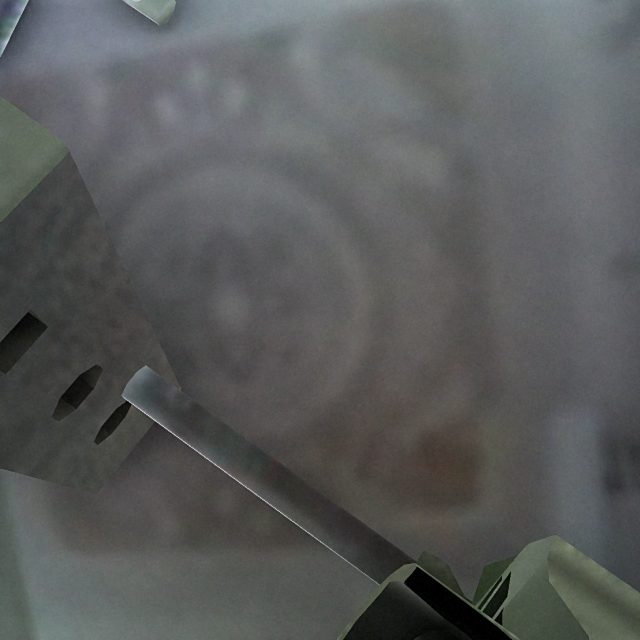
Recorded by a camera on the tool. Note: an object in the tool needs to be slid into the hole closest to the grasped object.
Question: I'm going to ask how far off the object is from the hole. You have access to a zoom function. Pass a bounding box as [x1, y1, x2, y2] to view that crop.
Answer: [0, 260, 380, 640]
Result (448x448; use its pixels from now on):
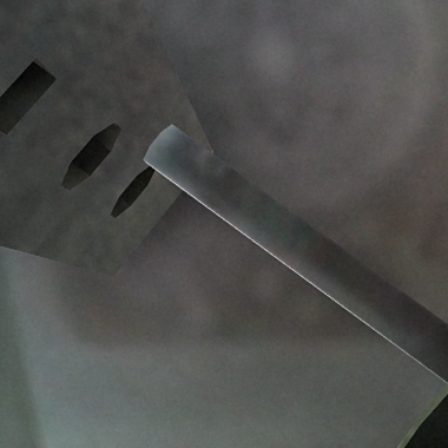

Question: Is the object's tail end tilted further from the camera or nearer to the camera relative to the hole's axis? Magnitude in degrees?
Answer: nearer, 0.3 degrees
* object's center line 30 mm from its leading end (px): (403, 321)
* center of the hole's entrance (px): (91, 156)

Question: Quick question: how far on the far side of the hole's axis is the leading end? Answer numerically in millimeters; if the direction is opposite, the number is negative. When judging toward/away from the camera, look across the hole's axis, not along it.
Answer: 3
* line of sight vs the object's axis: 75.5 degrees
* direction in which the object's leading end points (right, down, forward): [-0.82, -0.57, 0.10]
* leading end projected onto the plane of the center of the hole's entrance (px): (130, 122)
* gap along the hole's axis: 4 mm

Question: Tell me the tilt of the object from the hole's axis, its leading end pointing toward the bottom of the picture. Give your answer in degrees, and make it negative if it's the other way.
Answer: 0.7

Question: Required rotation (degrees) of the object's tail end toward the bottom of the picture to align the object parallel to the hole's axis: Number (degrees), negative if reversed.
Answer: 0.7
